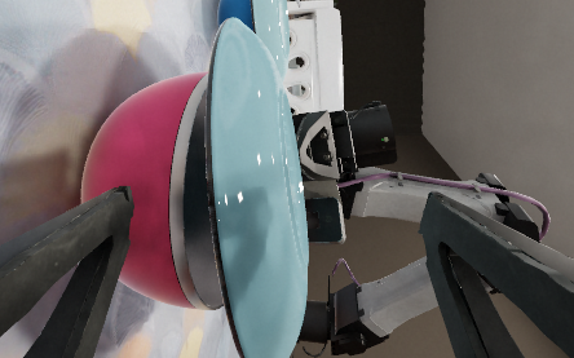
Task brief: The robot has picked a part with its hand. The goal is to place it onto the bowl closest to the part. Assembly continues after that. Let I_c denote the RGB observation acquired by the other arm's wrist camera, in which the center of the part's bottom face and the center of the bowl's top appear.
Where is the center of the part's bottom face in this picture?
[259, 175]

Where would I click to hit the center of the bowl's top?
[232, 179]

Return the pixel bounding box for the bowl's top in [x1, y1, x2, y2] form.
[181, 70, 256, 310]

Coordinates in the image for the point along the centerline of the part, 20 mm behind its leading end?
[294, 171]

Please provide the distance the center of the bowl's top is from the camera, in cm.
17.9 cm

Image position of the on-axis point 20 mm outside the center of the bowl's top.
[267, 179]

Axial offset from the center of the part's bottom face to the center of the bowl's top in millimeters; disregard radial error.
13.9 mm

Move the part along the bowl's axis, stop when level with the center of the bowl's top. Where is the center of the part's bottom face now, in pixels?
[237, 175]

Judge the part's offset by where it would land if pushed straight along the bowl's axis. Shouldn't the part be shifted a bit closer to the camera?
Yes

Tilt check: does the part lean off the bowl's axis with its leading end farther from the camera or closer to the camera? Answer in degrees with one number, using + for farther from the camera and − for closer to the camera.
-2

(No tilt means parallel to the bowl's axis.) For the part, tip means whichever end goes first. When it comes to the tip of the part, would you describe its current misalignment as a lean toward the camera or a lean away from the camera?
Toward

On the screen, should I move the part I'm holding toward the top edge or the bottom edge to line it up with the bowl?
bottom

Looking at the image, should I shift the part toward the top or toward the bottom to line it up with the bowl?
Shift it toward the bottom of the image.
